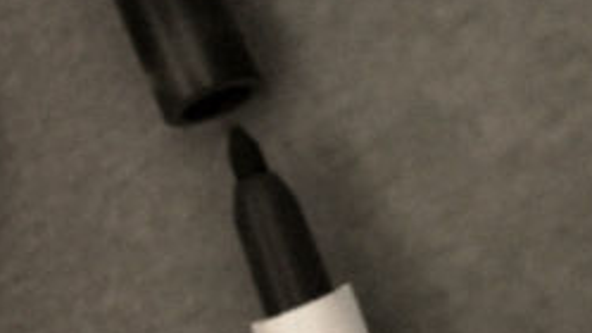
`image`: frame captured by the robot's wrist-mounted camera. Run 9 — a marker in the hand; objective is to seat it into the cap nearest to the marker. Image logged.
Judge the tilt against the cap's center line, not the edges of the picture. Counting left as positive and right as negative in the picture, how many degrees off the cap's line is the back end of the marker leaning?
4°
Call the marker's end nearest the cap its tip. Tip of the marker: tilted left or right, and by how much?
Right by 4°
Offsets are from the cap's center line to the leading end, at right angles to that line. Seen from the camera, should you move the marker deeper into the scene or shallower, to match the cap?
Deeper
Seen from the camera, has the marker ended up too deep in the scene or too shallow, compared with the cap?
Too shallow
